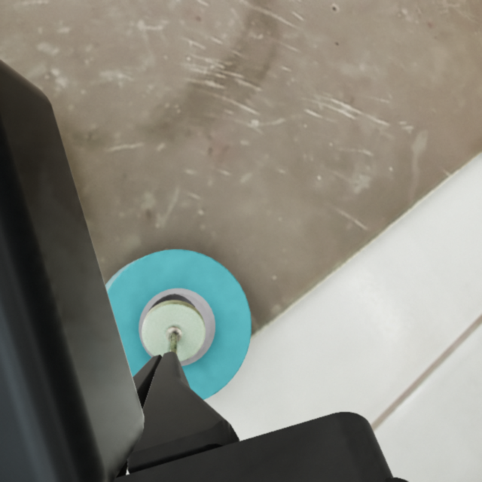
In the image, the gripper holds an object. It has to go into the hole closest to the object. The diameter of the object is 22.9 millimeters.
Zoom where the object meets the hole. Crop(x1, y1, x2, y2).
crop(70, 250, 220, 400)
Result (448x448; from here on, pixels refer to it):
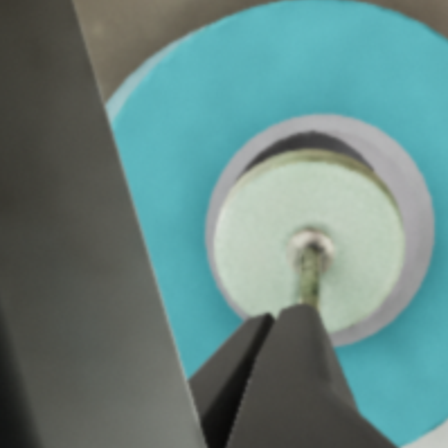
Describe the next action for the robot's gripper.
Tilt the object's back end 10° right and 20° up in the image, pivoting on its leading end. Move the object 2.4 mm right. Then slide it straight in.
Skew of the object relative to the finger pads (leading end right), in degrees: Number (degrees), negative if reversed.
-3
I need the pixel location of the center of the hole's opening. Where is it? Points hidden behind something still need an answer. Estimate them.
(322, 230)
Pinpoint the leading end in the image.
(310, 234)
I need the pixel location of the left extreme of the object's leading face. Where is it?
(215, 229)
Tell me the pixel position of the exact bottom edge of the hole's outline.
(321, 332)
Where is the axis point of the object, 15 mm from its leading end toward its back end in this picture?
(309, 286)
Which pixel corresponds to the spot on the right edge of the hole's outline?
(419, 228)
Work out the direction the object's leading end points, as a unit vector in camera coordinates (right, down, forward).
[-0.11, -0.25, 0.96]
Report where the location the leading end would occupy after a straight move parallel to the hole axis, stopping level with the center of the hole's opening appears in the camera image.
(303, 232)
